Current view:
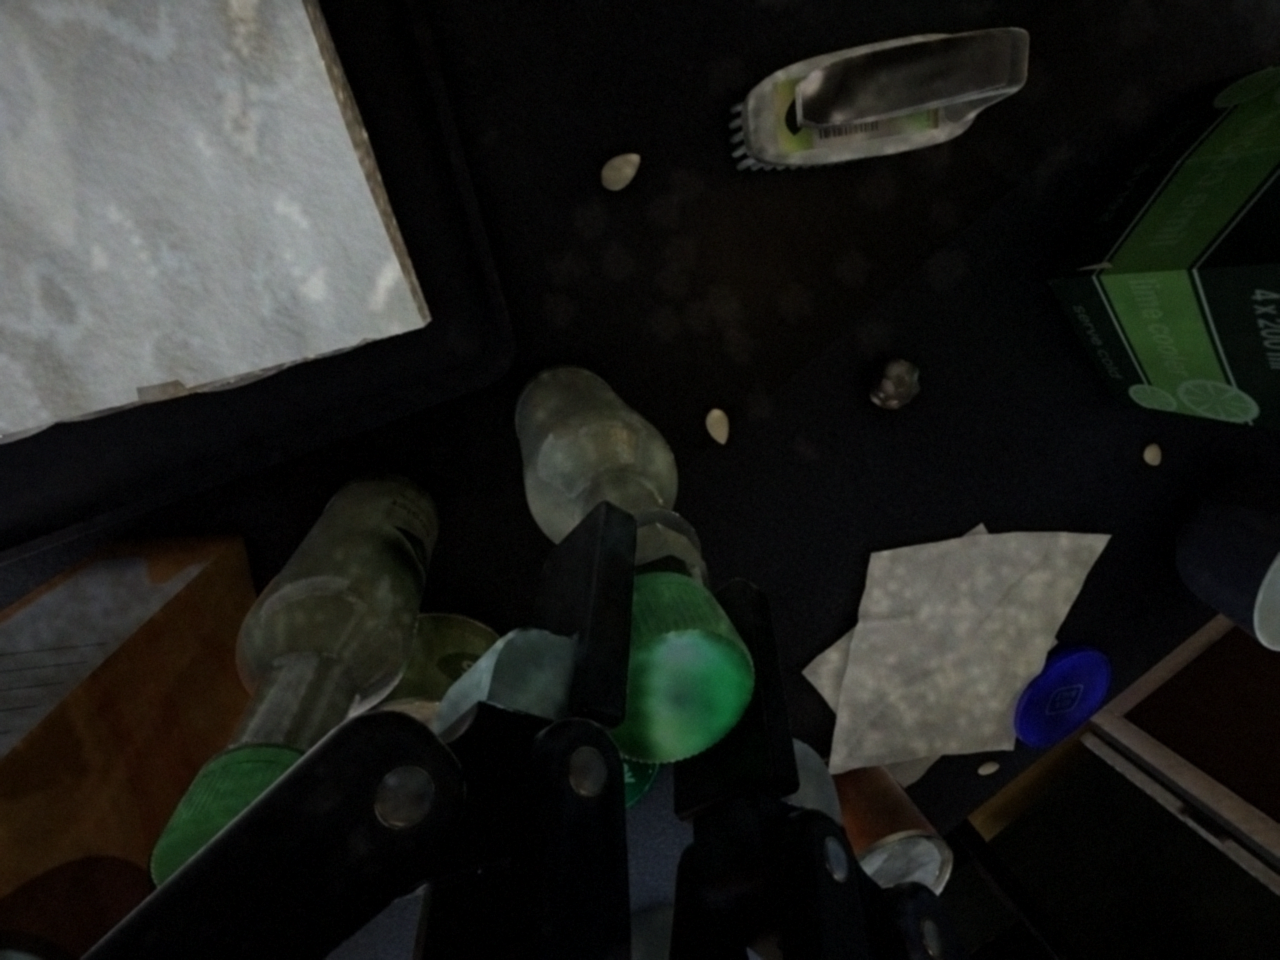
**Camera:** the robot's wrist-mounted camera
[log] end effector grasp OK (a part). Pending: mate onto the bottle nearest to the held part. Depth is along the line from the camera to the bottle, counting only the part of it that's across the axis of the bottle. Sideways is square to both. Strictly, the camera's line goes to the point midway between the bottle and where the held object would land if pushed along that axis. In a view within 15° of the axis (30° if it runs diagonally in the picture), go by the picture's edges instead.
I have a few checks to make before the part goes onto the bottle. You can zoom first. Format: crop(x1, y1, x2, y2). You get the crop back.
crop(470, 460, 790, 780)
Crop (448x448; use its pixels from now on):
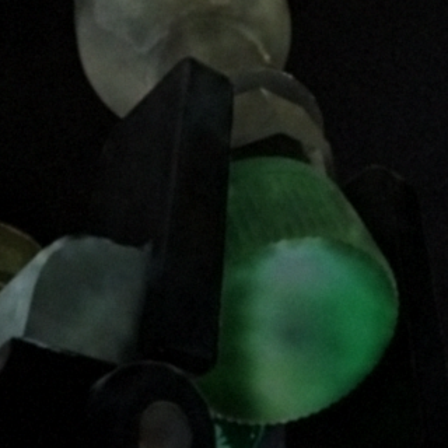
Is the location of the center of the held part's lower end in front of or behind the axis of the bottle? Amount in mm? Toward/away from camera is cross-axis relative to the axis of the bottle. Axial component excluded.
3 mm in front
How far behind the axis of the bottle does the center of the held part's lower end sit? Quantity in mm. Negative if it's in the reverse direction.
-3
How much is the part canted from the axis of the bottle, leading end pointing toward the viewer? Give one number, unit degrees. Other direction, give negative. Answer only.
1
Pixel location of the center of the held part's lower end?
(252, 248)
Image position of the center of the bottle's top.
(270, 189)
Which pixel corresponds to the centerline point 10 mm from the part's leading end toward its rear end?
(275, 301)
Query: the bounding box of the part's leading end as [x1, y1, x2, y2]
[149, 156, 351, 332]
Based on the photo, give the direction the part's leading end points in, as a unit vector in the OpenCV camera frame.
[-0.24, -0.35, 0.91]
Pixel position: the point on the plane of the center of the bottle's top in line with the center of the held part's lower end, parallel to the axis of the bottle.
(227, 191)
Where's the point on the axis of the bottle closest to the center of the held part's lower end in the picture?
(300, 245)
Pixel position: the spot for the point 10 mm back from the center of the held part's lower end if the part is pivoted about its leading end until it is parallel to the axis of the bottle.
(275, 299)
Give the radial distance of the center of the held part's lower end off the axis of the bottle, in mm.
6
